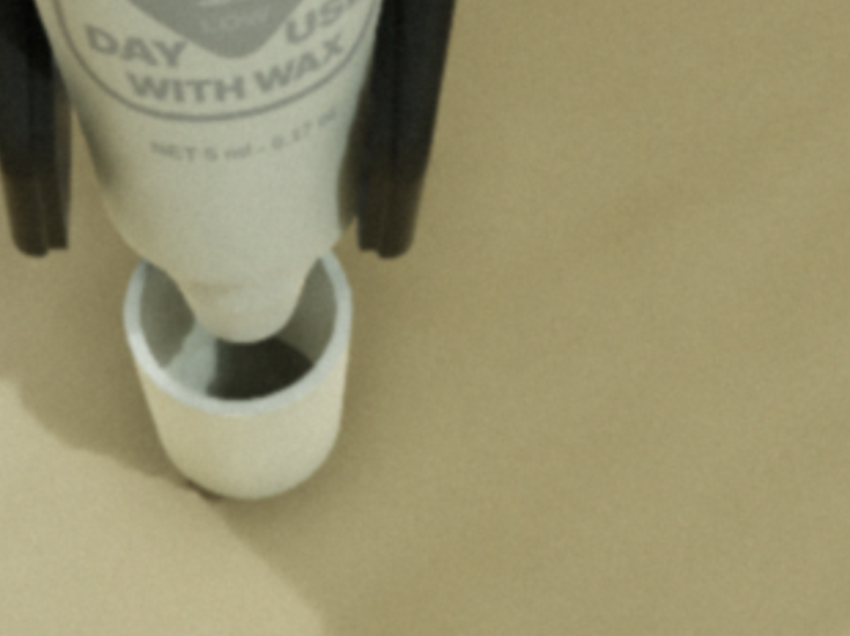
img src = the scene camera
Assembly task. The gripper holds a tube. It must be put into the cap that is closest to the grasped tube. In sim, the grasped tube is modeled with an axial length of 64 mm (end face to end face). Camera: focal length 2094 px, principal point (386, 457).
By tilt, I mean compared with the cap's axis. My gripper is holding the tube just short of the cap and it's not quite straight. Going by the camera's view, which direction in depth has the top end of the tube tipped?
Away from the camera
